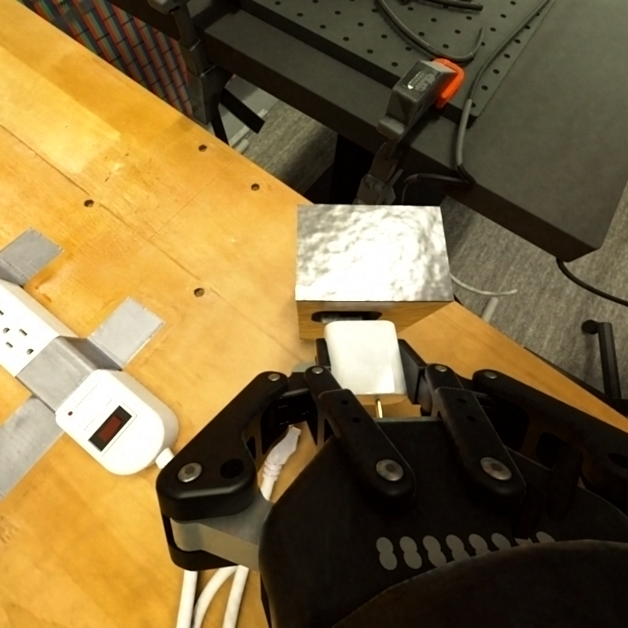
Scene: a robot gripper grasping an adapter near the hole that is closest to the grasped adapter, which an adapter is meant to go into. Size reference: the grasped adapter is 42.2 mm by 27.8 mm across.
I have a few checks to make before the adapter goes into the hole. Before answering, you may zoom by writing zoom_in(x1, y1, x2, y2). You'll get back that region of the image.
zoom_in(260, 290, 440, 470)
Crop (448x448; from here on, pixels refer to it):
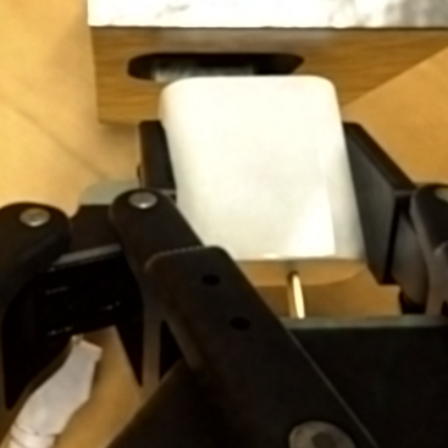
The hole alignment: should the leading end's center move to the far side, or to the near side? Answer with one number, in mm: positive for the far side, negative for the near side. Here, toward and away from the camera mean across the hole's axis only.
0.2
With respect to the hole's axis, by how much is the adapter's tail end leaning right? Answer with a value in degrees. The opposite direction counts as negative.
3
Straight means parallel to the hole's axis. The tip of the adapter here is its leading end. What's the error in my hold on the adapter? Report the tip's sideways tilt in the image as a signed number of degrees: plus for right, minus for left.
-3°
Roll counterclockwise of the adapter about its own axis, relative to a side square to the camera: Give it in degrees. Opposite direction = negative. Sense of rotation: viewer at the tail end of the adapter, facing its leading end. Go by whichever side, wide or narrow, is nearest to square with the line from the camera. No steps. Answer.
-11
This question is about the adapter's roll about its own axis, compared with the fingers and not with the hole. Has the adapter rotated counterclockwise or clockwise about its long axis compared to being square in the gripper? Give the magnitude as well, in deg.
counterclockwise, 1°
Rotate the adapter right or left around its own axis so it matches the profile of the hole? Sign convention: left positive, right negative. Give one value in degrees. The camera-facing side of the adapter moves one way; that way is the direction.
-2
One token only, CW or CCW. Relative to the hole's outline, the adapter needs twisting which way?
CW
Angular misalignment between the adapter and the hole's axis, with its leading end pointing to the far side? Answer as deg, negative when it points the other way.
14
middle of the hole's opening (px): (212, 68)
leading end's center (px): (243, 102)
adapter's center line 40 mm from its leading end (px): (261, 265)
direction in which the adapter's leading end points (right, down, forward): [-0.02, -0.87, 0.49]
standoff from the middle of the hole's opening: 9.1 mm
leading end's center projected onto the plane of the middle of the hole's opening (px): (241, 66)
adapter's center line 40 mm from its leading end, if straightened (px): (251, 269)
